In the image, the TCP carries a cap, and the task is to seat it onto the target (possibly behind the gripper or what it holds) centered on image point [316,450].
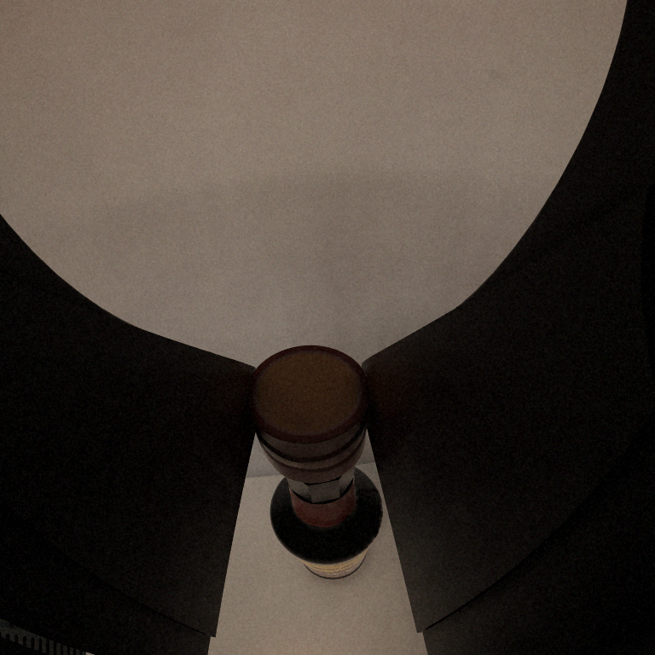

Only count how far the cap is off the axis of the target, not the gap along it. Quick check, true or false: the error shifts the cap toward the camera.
True
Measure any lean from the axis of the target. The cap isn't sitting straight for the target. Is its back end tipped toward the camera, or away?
Away
